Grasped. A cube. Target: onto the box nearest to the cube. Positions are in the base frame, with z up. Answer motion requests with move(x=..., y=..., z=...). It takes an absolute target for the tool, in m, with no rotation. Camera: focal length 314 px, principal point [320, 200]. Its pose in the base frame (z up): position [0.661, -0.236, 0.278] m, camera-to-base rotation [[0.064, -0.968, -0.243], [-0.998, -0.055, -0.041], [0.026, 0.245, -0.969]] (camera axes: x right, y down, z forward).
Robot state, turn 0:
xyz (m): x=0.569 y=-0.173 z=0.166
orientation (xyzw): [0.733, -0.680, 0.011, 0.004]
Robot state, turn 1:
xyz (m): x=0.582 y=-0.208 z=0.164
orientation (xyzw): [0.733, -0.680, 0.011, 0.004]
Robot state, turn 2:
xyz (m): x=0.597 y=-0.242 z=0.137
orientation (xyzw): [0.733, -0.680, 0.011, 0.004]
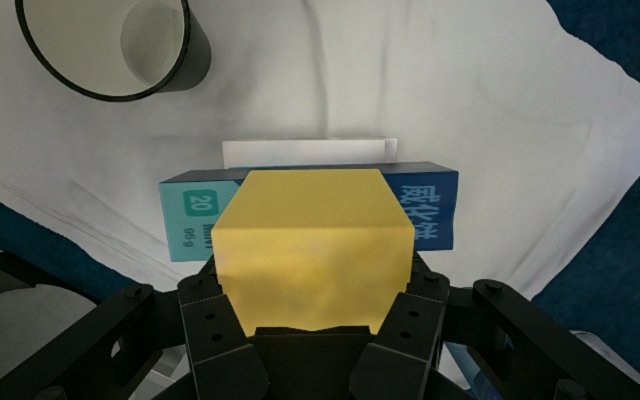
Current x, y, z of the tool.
x=0.597 y=-0.242 z=0.137

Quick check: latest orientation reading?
[0.733, -0.680, 0.011, 0.004]

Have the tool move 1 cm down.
move(x=0.597, y=-0.242, z=0.127)

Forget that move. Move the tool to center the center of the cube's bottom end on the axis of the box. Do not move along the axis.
move(x=0.596, y=-0.240, z=0.137)

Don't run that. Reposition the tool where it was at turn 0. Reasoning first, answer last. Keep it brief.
Now at x=0.597 y=-0.242 z=0.137
Move by x=-0.028 y=0.069 z=0.029
x: 0.597 - 0.028 = 0.569
y: -0.242 + 0.069 = -0.173
z: 0.137 + 0.029 = 0.166
=> move(x=0.569, y=-0.173, z=0.166)
